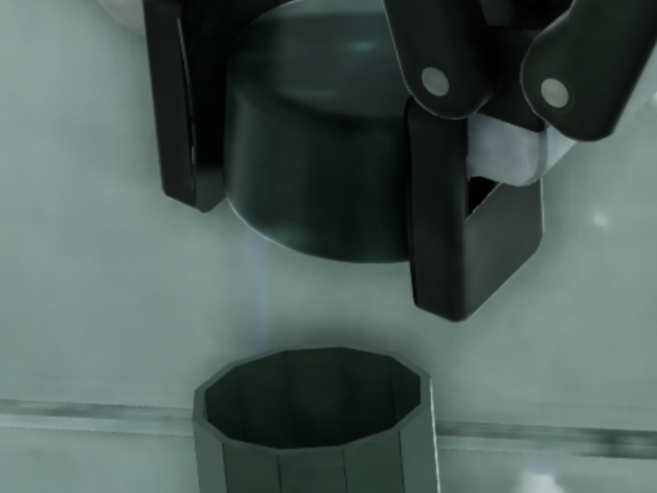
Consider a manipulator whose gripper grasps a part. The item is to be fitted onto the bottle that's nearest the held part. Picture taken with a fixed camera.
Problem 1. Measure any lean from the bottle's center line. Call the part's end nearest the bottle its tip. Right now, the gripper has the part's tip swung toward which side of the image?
Left
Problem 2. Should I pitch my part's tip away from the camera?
No.
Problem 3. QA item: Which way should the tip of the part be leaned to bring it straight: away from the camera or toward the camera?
The tip should be leaned 9° toward the camera.
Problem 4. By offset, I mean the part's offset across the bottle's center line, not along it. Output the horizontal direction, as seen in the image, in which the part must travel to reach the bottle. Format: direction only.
left
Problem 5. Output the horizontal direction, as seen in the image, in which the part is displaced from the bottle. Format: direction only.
right
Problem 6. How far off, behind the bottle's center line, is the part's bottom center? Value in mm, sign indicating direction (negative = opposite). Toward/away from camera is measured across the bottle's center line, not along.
15
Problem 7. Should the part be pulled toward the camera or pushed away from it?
pulled
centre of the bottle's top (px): x=311, y=396
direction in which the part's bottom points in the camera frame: [0.01, 0.83, 0.56]
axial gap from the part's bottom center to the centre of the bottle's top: 22 mm
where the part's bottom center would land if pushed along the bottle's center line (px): x=372, y=340
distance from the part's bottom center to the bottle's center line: 18 mm
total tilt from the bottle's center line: 11°
